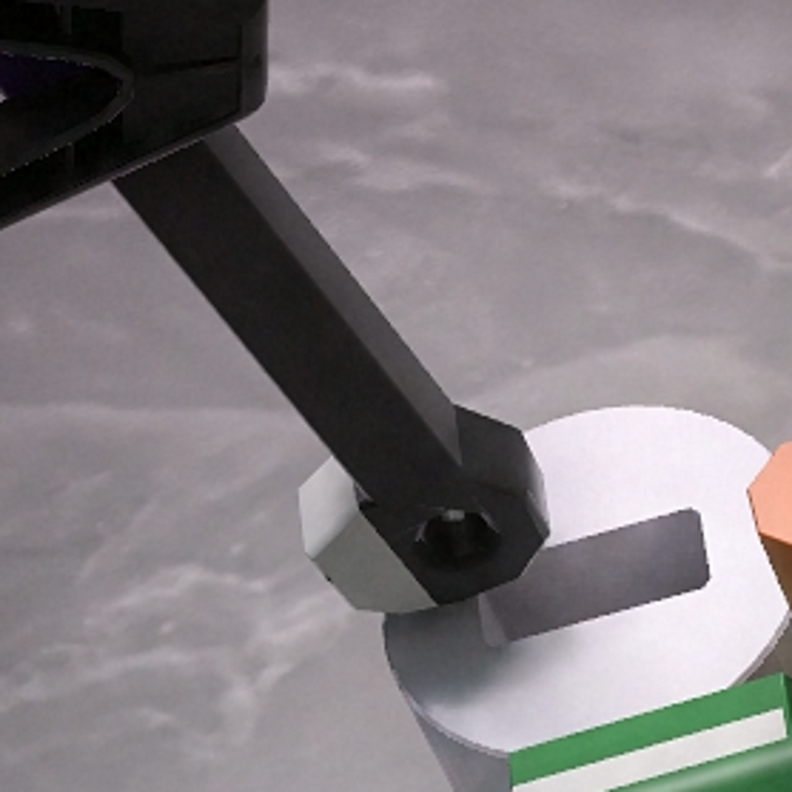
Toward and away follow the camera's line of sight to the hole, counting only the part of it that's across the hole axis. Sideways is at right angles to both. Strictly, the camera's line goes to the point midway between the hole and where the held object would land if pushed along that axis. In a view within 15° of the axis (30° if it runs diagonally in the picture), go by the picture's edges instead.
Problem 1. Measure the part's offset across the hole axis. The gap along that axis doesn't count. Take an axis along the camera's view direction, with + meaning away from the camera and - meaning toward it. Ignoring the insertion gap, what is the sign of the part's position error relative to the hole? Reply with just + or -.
+
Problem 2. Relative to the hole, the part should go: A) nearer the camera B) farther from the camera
A
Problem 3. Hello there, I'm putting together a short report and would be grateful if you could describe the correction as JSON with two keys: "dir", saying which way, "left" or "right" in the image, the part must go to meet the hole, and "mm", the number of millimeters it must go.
{"dir": "right", "mm": 10.1}
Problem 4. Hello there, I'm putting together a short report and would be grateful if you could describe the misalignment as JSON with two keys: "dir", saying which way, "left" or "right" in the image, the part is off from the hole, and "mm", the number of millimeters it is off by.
{"dir": "left", "mm": 10.1}
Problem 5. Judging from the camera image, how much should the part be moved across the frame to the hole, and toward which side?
10.1 mm toward the right
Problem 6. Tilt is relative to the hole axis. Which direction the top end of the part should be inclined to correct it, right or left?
It should be inclined to the right.
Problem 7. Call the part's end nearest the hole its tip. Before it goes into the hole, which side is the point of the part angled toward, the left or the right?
It's angled toward the right.
